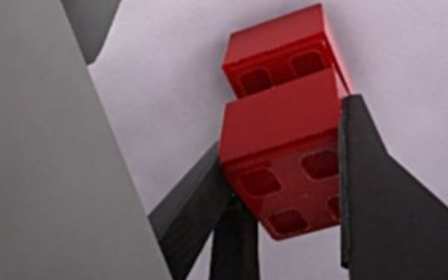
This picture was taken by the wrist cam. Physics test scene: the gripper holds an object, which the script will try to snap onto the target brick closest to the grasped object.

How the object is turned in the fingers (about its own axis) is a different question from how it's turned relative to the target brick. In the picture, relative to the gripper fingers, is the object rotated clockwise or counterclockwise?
It's rotated counterclockwise.
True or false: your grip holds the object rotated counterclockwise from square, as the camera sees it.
True
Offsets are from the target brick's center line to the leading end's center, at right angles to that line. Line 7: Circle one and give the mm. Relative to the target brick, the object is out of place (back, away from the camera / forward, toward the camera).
Back, away from the camera, 4.0 mm
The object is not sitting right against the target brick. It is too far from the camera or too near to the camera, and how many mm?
Too far from the camera, by 4.0 mm.
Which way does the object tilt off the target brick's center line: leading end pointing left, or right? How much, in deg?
1 degree left
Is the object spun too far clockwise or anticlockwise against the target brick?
anticlockwise
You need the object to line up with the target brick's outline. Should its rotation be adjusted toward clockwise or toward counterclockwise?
It should be adjusted toward clockwise.
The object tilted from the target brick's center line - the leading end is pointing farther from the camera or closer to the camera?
Closer
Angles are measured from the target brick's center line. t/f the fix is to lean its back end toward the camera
true
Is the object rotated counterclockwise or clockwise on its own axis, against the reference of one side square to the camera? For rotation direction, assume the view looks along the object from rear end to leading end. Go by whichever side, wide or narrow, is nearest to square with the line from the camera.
Counterclockwise
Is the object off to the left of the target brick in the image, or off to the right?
It's off to the right.
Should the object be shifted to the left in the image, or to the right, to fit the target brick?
It should be shifted to the left.
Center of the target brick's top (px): (292, 97)
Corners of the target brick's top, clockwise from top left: (225, 71), (322, 39), (356, 122), (264, 150)
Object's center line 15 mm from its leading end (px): (303, 172)
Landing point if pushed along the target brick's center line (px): (301, 109)
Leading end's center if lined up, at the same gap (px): (291, 112)
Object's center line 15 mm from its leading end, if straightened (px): (302, 166)
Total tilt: 9 degrees
